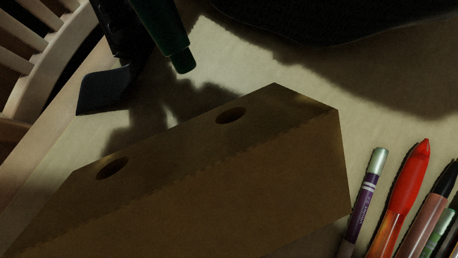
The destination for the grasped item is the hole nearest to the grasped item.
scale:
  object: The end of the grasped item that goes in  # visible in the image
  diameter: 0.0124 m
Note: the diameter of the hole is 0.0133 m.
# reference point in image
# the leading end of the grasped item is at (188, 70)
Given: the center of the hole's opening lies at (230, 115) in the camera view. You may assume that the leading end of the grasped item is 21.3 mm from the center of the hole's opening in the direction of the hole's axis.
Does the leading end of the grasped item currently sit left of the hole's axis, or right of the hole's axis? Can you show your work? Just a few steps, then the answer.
Leading end at (188, 70), hole at (230, 115)
Gap along the axis ≈ 21.3 mm
Pushed straight in, it lands at (210, 119)
Its miss has a component of 20.1 px left
Scale that way ≈ 2.44 px/mm
Offset = 20.1 / 2.44 = 8.2 mm
Answer: left
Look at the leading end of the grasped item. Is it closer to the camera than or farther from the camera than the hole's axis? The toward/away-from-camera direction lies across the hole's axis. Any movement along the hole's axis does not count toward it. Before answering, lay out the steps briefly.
Leading end at (188, 70), hole at (230, 115)
Gap along the axis ≈ 21.3 mm
Pushed straight in, it lands at (210, 119)
Its miss has a component of 4.2 px farther from the camera
Scale that way ≈ 0.9 px/mm
Offset = 4.2 / 0.9 = 4.7 mm
Answer: farther
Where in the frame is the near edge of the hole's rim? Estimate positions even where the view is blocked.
(234, 121)
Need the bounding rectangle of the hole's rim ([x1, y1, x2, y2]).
[215, 106, 246, 124]
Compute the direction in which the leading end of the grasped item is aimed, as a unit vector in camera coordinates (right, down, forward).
[0.39, 0.80, 0.46]
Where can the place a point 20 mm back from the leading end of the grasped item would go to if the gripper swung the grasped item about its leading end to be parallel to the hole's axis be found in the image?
(162, 13)
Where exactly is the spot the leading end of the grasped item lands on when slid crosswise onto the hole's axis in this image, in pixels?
(209, 63)
